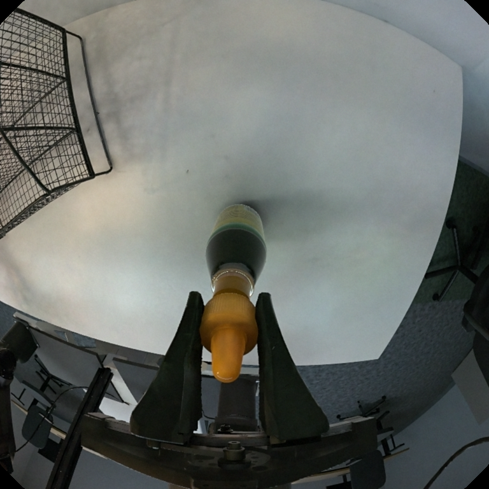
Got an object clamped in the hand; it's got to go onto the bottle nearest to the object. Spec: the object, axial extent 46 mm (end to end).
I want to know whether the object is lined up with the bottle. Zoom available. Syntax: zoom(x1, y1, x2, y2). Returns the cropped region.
zoom(150, 250, 350, 450)
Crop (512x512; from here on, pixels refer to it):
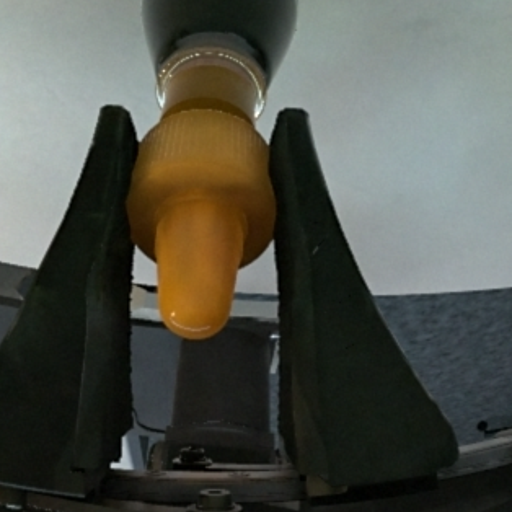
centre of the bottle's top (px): (206, 137)
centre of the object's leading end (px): (204, 169)
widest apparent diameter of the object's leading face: 140 px
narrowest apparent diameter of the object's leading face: 115 px
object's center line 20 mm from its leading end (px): (200, 226)
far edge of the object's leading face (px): (199, 223)
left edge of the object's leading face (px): (134, 162)
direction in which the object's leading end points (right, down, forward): [-0.02, -0.26, 0.97]
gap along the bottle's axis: 18.7 mm
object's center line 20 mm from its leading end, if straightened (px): (197, 238)
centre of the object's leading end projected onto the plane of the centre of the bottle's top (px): (209, 118)

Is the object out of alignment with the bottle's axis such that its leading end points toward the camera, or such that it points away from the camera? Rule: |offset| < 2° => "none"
away

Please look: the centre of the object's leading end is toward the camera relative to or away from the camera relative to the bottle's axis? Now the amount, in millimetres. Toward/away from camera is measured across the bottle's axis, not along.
6.1 mm toward

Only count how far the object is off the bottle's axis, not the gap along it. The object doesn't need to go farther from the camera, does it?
Yes, it does.
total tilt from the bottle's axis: 10°
